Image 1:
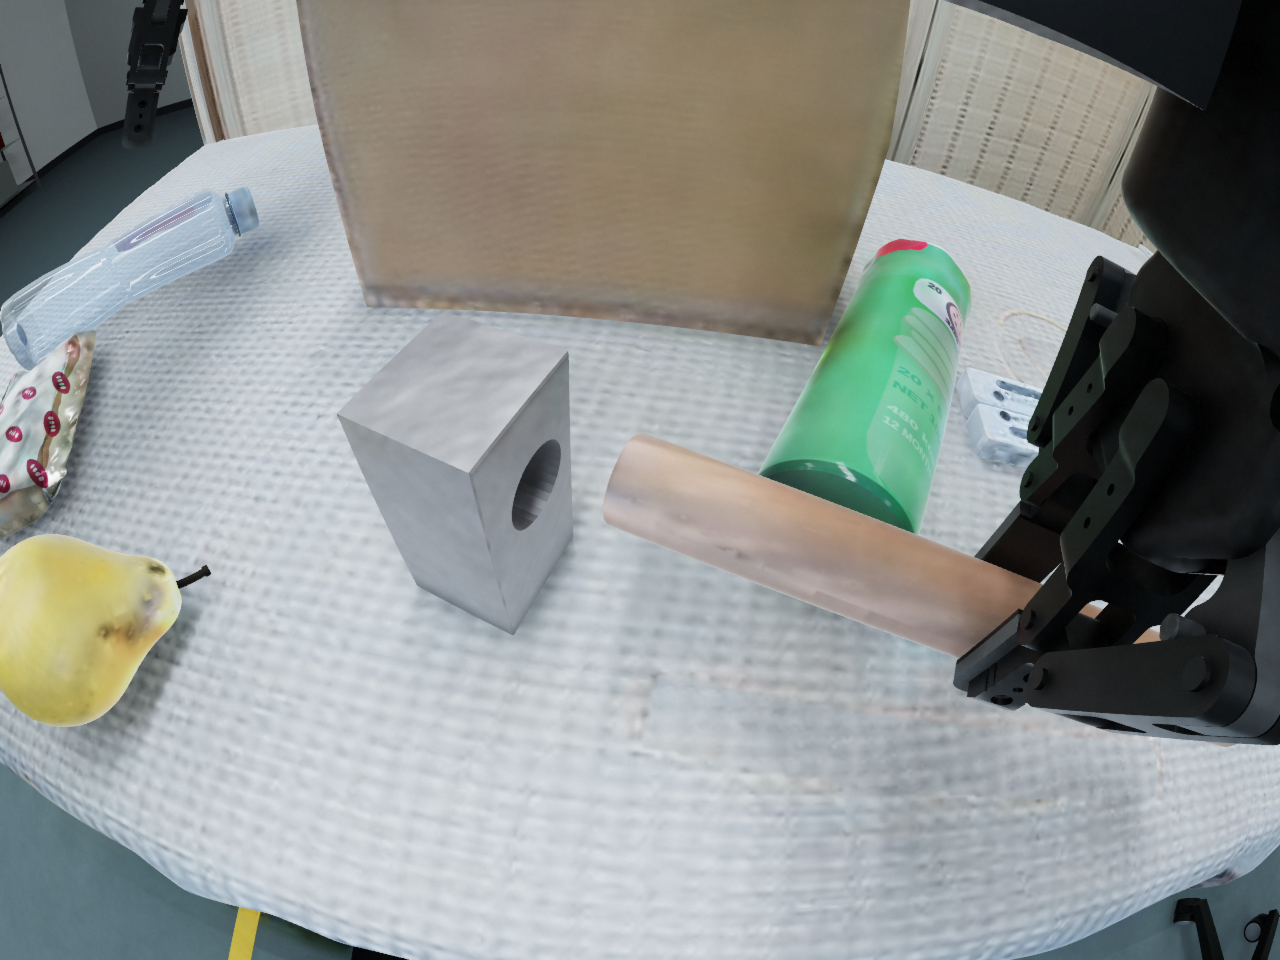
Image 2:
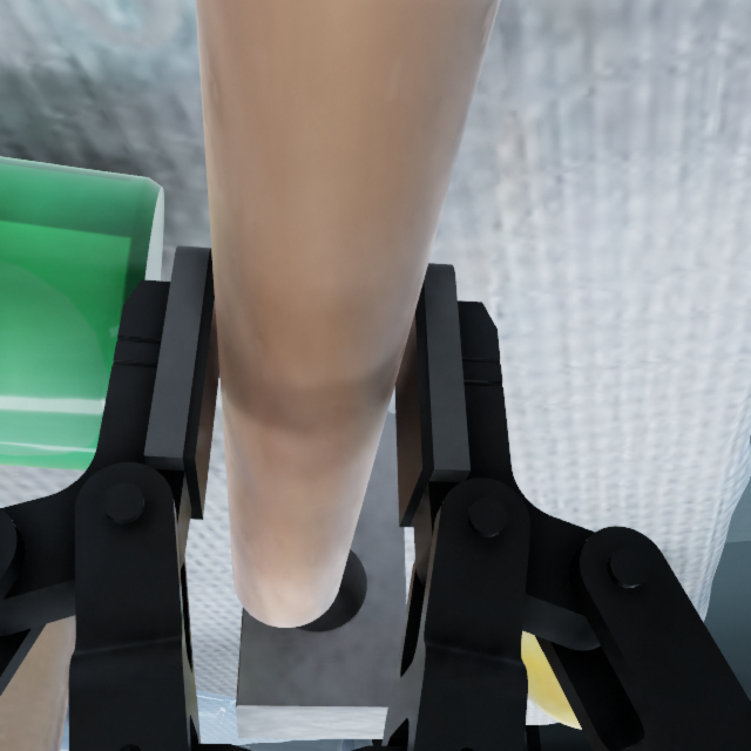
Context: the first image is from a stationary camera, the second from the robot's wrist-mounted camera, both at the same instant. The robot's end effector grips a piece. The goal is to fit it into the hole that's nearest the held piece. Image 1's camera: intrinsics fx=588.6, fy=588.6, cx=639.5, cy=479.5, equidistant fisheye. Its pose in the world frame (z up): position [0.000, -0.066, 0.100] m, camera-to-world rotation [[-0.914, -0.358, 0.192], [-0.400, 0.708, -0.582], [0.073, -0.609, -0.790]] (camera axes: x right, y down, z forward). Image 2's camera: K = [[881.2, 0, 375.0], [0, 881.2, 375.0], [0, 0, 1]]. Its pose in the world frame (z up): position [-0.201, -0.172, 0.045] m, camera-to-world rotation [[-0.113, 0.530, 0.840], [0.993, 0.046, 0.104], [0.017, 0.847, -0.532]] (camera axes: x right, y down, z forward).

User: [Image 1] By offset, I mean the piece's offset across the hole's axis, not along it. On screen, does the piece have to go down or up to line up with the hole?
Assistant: Down
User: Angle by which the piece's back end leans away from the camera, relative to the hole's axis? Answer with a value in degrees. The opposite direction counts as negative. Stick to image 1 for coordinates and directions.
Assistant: -1.4
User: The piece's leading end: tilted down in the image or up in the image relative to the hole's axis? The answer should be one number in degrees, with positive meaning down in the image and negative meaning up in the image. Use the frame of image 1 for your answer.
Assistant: 0.6
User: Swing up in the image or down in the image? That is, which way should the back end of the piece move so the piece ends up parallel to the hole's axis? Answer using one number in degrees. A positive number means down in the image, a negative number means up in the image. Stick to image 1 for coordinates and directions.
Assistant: 0.6
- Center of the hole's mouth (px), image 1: (537, 485)
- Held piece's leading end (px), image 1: (621, 477)
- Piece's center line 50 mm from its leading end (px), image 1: (779, 537)
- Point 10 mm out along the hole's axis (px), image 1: (565, 497)
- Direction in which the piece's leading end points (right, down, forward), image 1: [-0.91, -0.35, 0.22]
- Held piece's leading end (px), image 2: (287, 577)
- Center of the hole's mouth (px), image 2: (317, 583)
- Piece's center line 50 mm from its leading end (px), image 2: (293, 510)
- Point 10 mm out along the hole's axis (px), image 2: (319, 572)
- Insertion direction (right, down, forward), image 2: [-0.11, 0.53, 0.84]
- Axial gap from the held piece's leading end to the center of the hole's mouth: 0.0241 m
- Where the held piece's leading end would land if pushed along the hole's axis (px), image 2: (284, 604)
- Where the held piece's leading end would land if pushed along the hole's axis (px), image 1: (551, 449)
